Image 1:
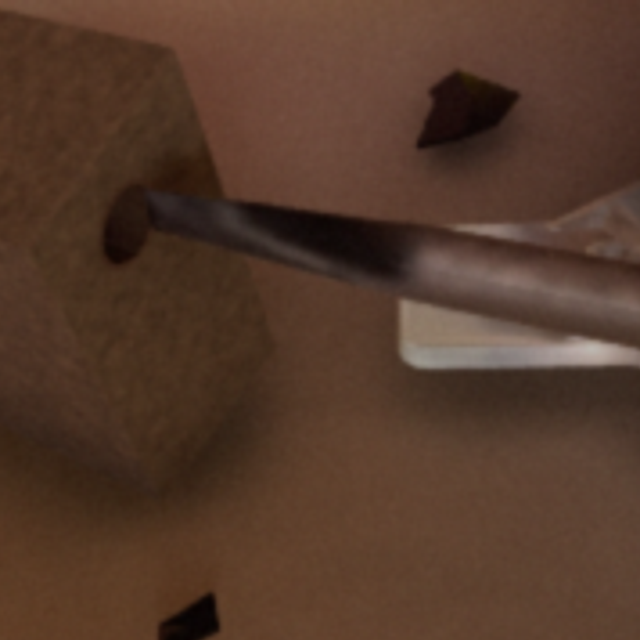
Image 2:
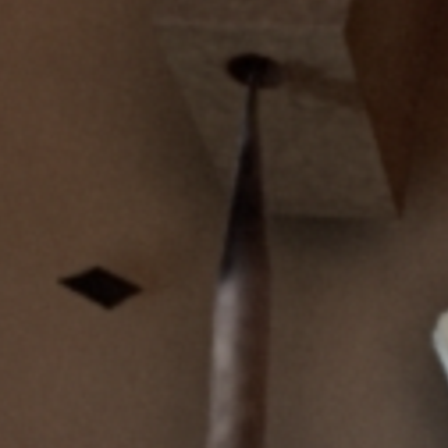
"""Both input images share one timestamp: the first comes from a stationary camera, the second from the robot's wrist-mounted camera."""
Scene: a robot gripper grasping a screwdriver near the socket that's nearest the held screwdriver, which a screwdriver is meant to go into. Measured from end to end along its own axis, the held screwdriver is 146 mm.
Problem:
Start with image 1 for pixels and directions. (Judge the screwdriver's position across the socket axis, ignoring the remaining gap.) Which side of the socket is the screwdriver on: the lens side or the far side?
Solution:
the lens side
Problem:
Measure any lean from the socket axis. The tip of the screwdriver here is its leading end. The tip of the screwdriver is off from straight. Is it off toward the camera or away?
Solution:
toward
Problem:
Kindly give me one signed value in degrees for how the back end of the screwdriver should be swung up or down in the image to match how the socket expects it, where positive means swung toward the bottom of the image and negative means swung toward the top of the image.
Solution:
+5.4°
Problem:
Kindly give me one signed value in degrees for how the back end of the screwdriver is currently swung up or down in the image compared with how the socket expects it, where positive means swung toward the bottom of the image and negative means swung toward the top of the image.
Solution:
-5.4°
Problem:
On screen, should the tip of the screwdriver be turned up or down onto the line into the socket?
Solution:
up
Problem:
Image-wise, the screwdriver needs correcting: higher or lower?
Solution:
Lower
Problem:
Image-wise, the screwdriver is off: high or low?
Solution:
High
